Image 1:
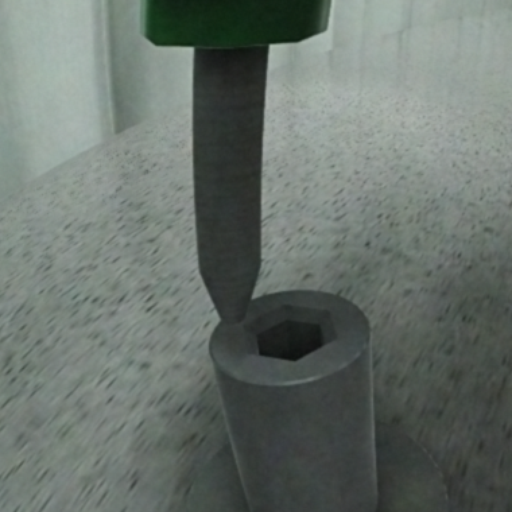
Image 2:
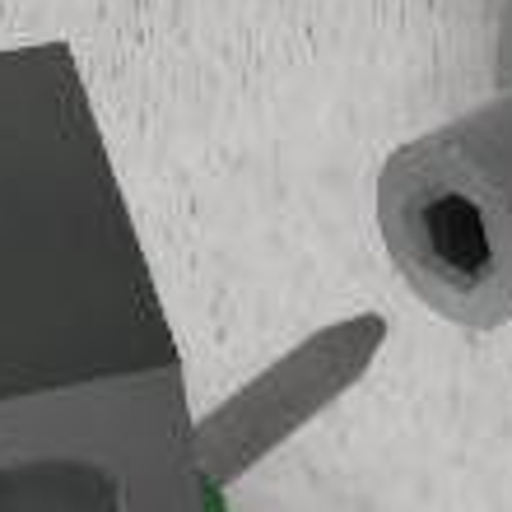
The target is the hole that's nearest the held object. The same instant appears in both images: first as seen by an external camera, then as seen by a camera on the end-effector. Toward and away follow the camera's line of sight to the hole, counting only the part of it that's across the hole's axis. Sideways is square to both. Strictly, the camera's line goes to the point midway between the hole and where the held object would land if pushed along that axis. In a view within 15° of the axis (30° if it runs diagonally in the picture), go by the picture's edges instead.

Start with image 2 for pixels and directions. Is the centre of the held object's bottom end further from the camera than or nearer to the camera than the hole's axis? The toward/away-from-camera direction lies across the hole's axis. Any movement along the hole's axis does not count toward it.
further

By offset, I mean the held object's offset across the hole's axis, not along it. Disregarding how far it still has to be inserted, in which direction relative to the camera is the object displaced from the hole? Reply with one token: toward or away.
away
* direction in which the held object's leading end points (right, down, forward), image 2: [0.63, -0.46, 0.62]
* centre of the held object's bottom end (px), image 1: (233, 318)

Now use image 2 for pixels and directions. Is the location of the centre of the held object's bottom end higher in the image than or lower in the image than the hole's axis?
lower

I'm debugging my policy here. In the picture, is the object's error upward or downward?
Downward
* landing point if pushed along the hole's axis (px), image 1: (242, 370)
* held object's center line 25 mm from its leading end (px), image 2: (219, 448)
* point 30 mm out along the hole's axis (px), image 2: (236, 360)

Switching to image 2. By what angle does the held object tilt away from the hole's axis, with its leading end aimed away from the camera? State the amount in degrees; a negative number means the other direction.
3
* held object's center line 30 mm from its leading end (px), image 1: (231, 52)
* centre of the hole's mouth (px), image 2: (447, 236)
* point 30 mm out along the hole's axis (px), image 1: (274, 103)
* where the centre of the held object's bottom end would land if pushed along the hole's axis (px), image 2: (425, 294)
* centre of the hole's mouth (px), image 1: (289, 330)
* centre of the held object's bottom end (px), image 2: (377, 323)

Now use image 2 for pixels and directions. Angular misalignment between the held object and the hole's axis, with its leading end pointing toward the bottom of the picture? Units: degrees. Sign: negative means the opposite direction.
-5

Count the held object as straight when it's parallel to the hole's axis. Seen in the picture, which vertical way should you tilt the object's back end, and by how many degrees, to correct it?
Up, 5°

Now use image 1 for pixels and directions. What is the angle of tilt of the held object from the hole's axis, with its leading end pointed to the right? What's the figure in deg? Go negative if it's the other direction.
-4
